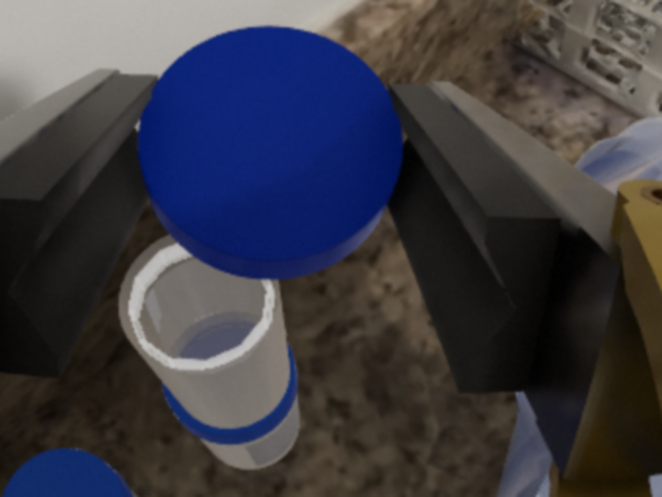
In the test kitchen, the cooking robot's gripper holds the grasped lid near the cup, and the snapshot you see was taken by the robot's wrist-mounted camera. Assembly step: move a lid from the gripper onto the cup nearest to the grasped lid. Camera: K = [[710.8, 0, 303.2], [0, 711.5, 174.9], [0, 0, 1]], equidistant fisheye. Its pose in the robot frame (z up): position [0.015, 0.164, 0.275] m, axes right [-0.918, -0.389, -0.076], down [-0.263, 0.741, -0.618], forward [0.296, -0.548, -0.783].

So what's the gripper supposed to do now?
Swing the lid's tail end 4° to the left and 15° away from the viewer, pivoting on its lower end. Move the lid 23.2 mm to the left and 15.5 mm away from the viewer. Then slide it straight on.

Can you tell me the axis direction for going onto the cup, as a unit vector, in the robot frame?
[0.00, 0.00, -1.00]

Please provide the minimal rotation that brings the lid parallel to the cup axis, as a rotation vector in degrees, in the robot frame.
[9, 13, 0]

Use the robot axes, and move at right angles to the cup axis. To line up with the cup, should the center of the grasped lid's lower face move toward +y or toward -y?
+y
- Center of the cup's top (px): [199, 297]
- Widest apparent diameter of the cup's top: 145 px
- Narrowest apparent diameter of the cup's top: 125 px
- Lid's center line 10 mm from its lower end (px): [270, 132]
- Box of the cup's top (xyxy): [128, 237, 270, 364]
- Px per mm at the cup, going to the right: 3.7
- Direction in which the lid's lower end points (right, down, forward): [-0.07, 0.43, 0.90]
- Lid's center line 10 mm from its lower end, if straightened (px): [262, 121]
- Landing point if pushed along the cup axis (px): [298, 321]
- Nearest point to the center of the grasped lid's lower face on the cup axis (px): [134, 134]
